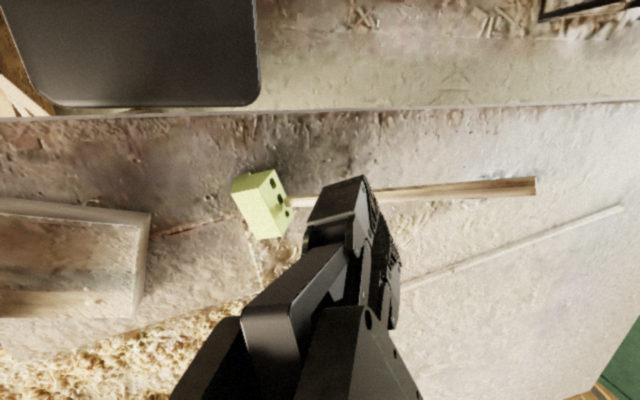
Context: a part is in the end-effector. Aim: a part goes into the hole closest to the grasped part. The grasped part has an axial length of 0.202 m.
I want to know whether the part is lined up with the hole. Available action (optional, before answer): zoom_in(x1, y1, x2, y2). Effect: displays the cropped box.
zoom_in(240, 150, 340, 250)
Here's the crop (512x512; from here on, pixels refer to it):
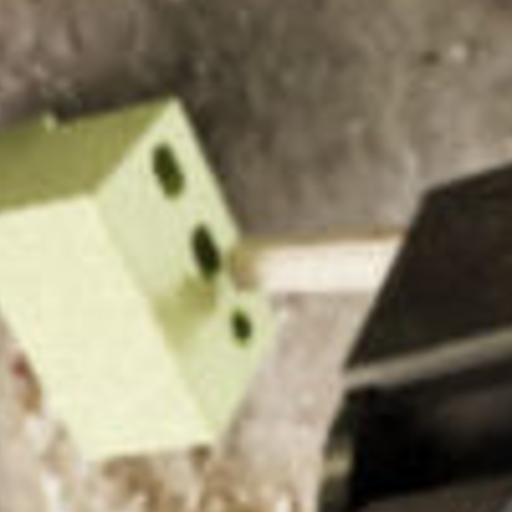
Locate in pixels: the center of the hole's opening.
(205, 251)
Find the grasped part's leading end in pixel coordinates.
(242, 266)
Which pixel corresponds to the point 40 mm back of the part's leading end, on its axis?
(379, 257)
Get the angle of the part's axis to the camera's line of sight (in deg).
39 degrees
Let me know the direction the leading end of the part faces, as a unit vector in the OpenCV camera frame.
[-0.72, 0.05, 0.70]
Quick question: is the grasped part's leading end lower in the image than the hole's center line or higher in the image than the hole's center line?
lower
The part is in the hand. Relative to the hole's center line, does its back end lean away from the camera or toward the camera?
toward
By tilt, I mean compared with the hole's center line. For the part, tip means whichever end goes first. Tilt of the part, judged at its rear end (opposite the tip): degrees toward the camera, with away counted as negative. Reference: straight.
24°
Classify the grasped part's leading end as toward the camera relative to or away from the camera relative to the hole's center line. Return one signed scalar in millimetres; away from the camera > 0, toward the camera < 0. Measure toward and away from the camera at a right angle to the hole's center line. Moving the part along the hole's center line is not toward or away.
2.1
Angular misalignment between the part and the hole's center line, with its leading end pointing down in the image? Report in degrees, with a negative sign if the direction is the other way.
-4
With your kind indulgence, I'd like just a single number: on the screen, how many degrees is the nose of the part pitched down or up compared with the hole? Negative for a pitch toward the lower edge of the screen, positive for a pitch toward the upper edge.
+4°
